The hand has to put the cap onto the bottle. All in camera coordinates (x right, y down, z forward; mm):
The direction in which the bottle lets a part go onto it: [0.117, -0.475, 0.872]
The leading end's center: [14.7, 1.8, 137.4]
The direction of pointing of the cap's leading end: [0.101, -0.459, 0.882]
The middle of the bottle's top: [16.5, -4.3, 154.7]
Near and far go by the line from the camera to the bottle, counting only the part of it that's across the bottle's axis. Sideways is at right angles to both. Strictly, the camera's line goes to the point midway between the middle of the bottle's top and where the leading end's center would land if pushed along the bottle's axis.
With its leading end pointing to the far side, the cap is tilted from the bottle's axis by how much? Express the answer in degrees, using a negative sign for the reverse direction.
1
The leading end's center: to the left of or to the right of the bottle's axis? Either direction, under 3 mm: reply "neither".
neither
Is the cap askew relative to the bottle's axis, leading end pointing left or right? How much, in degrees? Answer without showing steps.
1° left
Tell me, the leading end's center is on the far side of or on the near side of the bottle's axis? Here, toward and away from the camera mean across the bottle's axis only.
near side
